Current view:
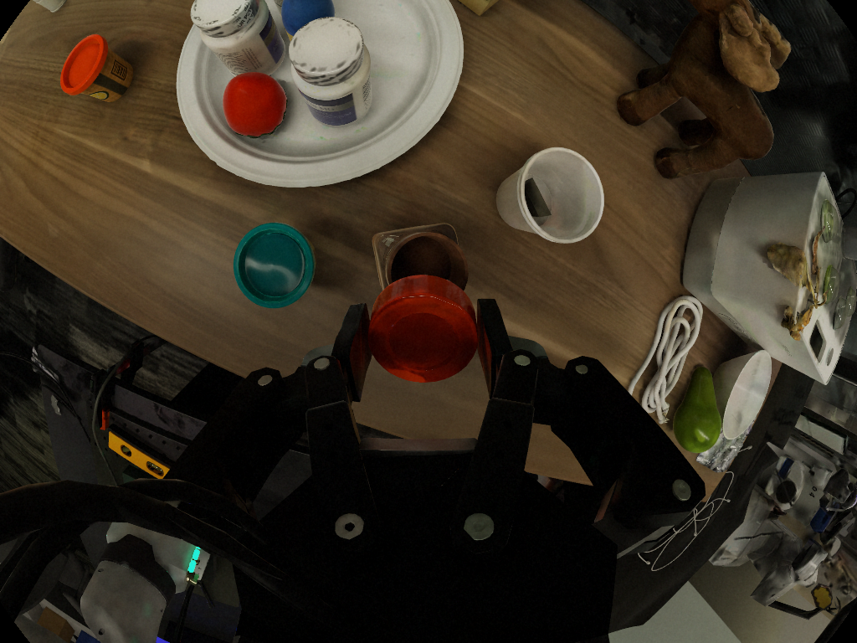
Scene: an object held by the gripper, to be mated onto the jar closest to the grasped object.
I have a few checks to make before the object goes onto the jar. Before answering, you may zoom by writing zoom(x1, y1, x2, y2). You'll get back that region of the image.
zoom(290, 260, 550, 520)
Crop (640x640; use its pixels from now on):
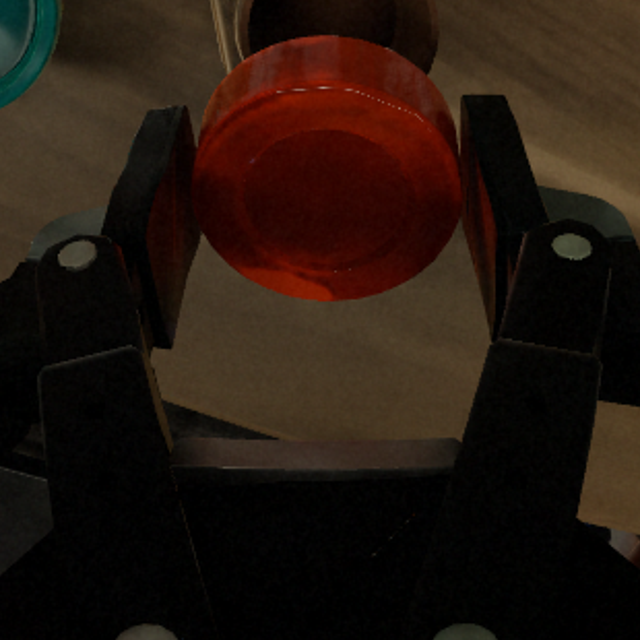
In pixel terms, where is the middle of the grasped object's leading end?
[328, 150]
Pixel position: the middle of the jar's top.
[341, 31]
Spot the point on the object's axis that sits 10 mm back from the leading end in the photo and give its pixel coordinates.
[327, 184]
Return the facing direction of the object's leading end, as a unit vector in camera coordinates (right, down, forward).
[0.01, -0.54, 0.84]
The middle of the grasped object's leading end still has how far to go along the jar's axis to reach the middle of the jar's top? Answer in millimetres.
Unclear from nearly end-on: about 3 to 20 mm. A side view would settle it.
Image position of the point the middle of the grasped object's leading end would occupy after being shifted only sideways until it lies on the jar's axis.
[355, 40]
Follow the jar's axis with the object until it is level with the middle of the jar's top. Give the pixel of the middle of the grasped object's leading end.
[317, 133]
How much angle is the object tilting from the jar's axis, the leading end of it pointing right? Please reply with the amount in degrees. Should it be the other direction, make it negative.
+10
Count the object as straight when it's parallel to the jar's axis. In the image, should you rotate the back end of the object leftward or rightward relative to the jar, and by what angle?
Rightward, 10°
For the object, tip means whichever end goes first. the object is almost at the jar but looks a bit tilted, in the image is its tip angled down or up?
its tip is angled up.
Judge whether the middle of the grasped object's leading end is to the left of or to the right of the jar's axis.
Left
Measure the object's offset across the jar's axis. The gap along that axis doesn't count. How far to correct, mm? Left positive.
-4.6 mm
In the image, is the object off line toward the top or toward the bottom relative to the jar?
Toward the bottom
